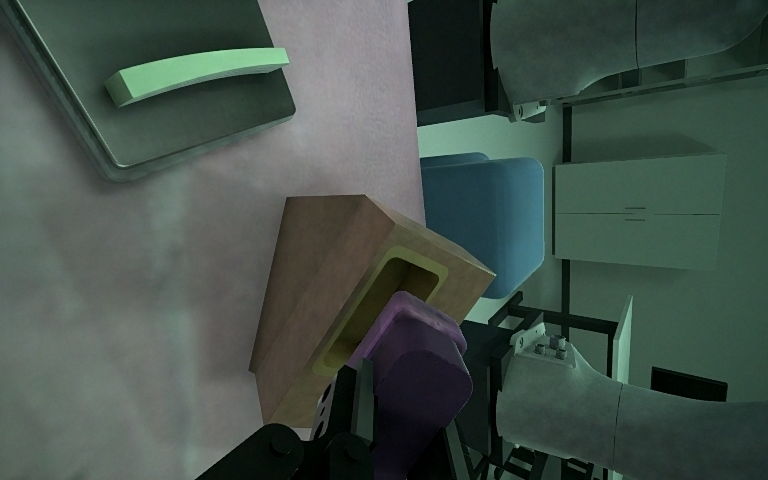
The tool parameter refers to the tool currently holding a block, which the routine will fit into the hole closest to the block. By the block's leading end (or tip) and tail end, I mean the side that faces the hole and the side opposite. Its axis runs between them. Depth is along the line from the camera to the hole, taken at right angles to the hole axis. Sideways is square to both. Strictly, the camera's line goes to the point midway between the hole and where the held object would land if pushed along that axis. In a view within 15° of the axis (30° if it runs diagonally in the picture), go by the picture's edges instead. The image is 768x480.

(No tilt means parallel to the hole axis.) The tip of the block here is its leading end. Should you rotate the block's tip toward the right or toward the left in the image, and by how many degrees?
Toward the left, 13°

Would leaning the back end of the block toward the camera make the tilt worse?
Yes

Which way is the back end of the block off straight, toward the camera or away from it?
Toward the camera, by 23°.

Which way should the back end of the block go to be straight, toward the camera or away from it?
Away from the camera, by 23°.

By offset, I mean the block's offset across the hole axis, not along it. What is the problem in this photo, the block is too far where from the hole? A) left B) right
A

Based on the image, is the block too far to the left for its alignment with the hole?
Yes

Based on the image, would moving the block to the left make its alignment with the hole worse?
Yes
